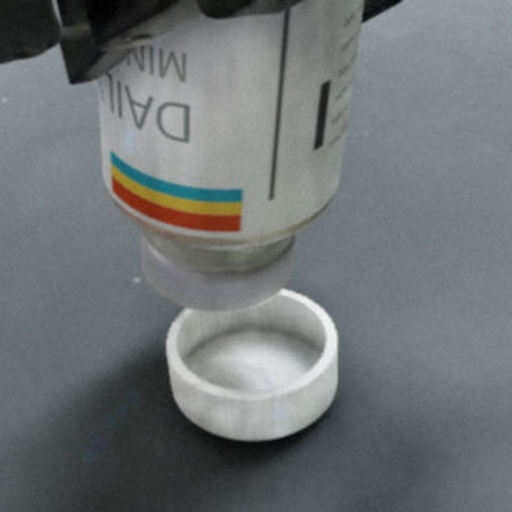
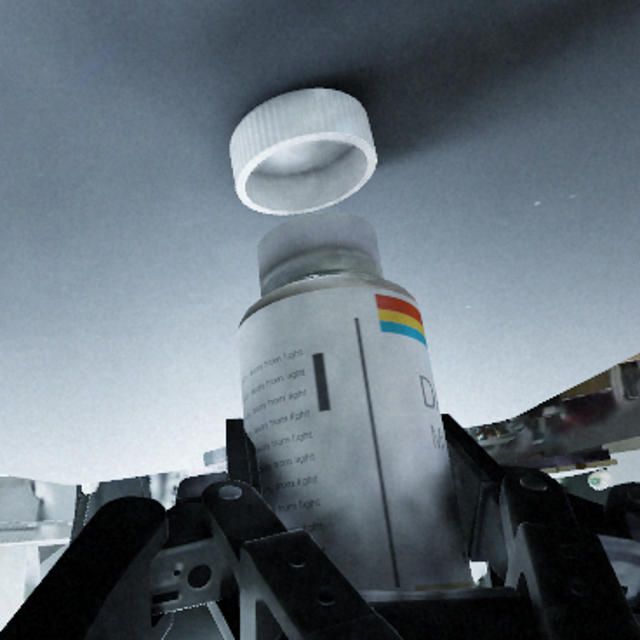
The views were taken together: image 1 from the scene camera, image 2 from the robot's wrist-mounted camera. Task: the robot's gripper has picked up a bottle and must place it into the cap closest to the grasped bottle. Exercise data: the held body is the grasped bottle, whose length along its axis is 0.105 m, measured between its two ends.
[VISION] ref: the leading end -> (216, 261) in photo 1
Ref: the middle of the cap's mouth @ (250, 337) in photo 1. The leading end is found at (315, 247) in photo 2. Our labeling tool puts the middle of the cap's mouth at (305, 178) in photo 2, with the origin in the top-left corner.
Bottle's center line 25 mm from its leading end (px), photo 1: (219, 172)
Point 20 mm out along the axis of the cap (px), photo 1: (245, 270)
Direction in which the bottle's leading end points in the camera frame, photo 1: [0.04, 0.75, 0.65]
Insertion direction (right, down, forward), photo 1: [0.14, 0.79, 0.60]
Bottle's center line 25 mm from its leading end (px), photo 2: (326, 324)
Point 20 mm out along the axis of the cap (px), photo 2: (317, 242)
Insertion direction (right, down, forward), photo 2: [-0.13, -0.96, 0.26]
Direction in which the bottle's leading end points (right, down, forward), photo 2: [-0.06, -0.93, 0.35]
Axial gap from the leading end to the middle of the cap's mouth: 15.8 mm
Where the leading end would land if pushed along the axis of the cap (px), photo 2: (306, 199)
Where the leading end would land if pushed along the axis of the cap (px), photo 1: (220, 313)

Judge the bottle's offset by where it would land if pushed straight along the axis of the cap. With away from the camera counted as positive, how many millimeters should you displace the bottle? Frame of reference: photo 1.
-9.7 mm

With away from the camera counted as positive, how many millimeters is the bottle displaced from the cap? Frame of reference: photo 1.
9.7 mm

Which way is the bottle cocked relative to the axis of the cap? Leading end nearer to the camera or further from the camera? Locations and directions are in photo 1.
Further

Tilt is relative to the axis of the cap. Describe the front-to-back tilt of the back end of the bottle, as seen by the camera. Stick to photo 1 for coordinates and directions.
Leaning toward the camera

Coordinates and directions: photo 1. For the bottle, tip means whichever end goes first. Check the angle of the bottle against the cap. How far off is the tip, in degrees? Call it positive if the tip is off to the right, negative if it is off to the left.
-6°
